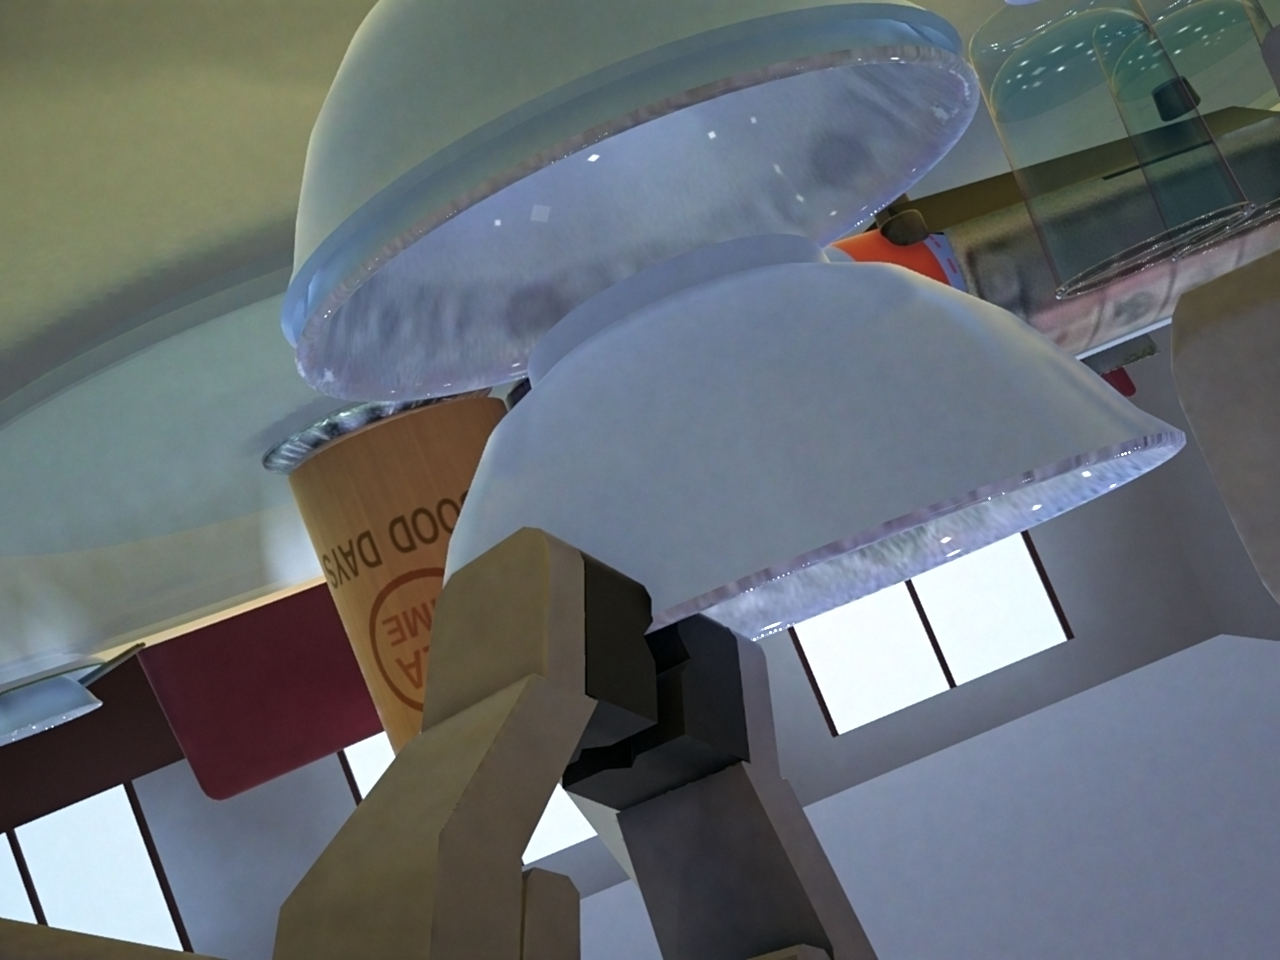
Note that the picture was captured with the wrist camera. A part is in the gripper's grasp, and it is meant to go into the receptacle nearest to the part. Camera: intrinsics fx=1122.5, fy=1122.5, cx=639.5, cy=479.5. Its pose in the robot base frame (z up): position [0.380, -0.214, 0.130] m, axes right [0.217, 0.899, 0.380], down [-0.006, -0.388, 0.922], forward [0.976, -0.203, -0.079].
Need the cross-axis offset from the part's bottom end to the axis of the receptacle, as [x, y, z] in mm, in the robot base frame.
[5.6, -1.8, 0.0]
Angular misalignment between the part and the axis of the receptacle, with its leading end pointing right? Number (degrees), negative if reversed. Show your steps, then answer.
Leading end at [676, 320]
30 mm back along its center line: [748, 496]
If it were straight, that would be at [751, 498]
The difference has a component of 2.2 px left
At about 6.59 px/mm, that's 2.2 / 6.59 = 0.3 mm
Its rear end leans asin(0.3 / 30) = 1° that way, so its leading end points right
So: 1
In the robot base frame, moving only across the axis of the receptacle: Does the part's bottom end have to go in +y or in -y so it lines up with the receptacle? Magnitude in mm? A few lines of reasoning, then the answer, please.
Move right ≈ -1.1 mm, along [0.12, 0.99, 0.00]
Move away from the camera ≈ 5.8 mm, along [0.99, -0.12, 0.00]
y: -1.1 × 0.99 + 5.8 × -0.12 = -1.8 mm
So: -y, 1.8 mm
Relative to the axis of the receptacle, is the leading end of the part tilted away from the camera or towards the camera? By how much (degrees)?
away, 8°
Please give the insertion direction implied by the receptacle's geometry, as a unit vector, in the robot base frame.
[0.00, 0.00, -1.00]
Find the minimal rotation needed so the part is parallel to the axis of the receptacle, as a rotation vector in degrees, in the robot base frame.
[0, 8, 0]
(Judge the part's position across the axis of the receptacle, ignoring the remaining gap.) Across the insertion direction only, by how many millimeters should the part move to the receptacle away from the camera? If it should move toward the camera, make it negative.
+5.8 mm
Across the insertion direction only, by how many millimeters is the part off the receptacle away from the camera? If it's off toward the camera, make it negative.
-5.8 mm
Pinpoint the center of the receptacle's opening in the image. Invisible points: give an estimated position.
[644, 261]
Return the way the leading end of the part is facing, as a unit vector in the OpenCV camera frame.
[-0.35, -0.91, 0.21]
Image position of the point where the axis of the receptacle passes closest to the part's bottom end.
[673, 329]
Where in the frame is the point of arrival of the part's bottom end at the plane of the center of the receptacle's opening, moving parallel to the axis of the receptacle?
[647, 250]
